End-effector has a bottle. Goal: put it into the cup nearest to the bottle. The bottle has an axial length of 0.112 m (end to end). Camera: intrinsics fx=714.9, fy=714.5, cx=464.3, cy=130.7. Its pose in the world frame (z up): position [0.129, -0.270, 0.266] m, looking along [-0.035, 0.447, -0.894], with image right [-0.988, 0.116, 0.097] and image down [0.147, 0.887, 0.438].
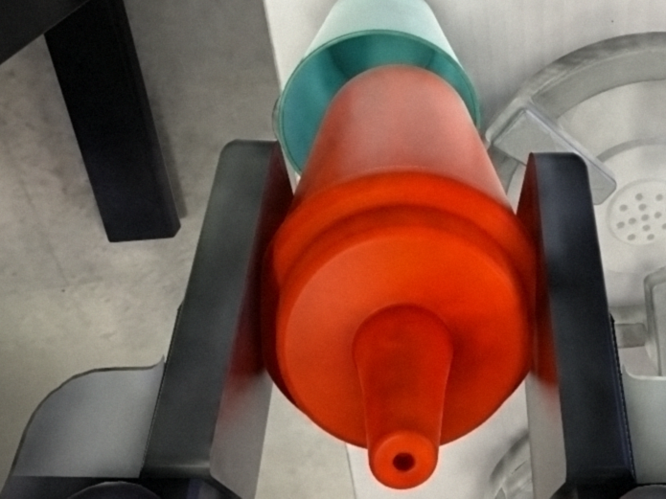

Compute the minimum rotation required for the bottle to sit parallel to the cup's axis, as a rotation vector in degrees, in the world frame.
[-12, 2, 0]
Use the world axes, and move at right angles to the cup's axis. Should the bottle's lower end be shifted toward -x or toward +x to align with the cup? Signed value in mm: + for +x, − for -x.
+4.1
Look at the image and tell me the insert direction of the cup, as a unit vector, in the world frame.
[0.00, 0.00, -1.00]
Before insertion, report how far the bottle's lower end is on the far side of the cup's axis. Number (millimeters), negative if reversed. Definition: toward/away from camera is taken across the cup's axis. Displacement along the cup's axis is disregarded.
-0.5
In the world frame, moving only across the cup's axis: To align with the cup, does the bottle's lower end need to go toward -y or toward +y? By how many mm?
-y, 0.2 mm
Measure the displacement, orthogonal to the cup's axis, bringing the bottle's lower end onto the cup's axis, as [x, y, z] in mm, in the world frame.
[4.1, -0.2, 0.0]
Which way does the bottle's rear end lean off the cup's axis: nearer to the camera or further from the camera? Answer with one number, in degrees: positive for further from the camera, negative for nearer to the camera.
-12
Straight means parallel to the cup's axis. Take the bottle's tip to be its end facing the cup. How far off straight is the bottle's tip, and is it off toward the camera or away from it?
12°, away from the camera
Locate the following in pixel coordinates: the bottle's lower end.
(397, 137)
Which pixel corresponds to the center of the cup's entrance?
(380, 126)
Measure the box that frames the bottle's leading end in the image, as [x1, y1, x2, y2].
[321, 63, 472, 208]
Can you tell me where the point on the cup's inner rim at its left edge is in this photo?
(282, 126)
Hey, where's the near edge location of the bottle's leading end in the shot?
(397, 63)
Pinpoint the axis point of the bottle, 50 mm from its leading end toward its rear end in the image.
(400, 211)
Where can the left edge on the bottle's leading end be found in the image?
(321, 137)
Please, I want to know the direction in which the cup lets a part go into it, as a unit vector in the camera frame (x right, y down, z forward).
[-0.10, -0.44, 0.89]
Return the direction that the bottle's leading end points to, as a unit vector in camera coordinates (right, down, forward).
[-0.10, -0.24, 0.97]
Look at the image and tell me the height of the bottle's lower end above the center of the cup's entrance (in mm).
7.2 mm
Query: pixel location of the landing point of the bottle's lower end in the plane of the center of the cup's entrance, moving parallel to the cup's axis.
(397, 124)
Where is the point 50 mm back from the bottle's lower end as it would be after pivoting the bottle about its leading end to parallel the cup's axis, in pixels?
(401, 267)
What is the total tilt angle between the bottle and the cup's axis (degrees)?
12°
